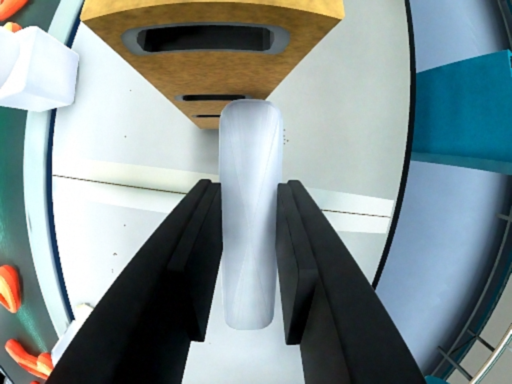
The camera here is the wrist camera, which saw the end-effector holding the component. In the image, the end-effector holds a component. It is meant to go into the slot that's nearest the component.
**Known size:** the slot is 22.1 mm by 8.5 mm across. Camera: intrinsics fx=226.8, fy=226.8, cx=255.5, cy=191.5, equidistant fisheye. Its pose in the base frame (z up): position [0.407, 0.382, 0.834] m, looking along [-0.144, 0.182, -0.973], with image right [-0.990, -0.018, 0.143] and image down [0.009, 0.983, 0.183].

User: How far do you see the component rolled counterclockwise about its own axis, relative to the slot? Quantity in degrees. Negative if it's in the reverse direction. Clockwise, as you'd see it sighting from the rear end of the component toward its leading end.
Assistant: +4
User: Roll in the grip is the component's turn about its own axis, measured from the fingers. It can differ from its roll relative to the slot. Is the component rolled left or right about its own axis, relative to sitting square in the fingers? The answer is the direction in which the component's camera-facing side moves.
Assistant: right
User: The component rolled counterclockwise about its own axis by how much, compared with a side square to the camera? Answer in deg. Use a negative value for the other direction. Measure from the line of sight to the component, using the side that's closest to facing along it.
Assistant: -3
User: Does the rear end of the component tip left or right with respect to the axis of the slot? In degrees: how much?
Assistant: 0 deg
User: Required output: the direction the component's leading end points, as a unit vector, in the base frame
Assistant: [0.00, -1.00, -0.02]
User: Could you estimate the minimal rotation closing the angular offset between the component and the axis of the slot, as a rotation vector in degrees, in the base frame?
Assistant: [-1, 0, 0]
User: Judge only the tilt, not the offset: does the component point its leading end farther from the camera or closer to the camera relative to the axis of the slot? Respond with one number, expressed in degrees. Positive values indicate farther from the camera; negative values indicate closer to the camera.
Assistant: +1
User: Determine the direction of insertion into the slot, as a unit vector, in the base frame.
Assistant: [0.00, -1.00, 0.00]
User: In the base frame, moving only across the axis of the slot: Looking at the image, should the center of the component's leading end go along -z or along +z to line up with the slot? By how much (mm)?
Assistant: 4.0 mm -z
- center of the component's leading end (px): [252, 99]
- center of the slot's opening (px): [213, 97]
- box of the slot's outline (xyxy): [181, 94, 245, 100]
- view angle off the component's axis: 76 deg
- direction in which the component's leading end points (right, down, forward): [0.02, -0.99, -0.16]
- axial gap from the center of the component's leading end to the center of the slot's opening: 1.3 mm
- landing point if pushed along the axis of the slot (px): [252, 95]
